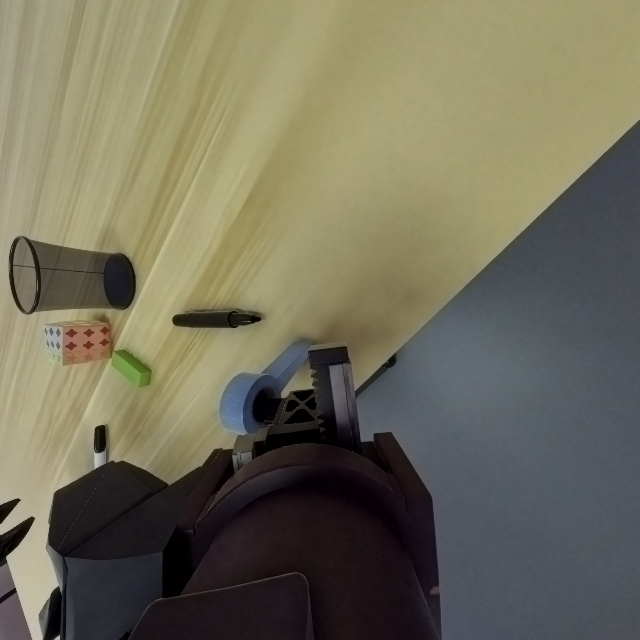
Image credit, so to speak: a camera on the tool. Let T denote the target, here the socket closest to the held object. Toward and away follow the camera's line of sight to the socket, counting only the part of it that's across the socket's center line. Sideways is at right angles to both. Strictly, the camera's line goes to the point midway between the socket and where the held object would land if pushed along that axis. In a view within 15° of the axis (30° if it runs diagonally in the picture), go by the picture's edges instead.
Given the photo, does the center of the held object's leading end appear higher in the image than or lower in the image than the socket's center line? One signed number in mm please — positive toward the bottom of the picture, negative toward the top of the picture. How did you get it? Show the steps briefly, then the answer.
Leading end at (270, 412), socket at (264, 404)
Gap along the axis ≈ 2.6 mm
Pushed straight in, it lands at (267, 411)
Its miss has a component of 5.9 px toward the bottom of the picture
Scale that way ≈ 1.67 px/mm
Offset = 5.9 / 1.67 = 3.5 mm
=> 3.5
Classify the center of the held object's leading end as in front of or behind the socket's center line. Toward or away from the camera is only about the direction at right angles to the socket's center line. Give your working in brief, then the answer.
Leading end at (270, 412), socket at (264, 404)
Gap along the axis ≈ 2.6 mm
Pushed straight in, it lands at (267, 411)
Its miss has a component of 4.9 px away from the viewer
Scale that way ≈ 0.92 px/mm
Offset = 4.9 / 0.92 = 5.3 mm
=> Behind
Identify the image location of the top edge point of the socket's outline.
(268, 388)
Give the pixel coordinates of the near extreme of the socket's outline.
(253, 402)
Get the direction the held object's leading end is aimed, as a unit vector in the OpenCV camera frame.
[-0.94, 0.09, 0.33]
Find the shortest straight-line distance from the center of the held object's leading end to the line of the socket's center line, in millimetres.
6.4 mm
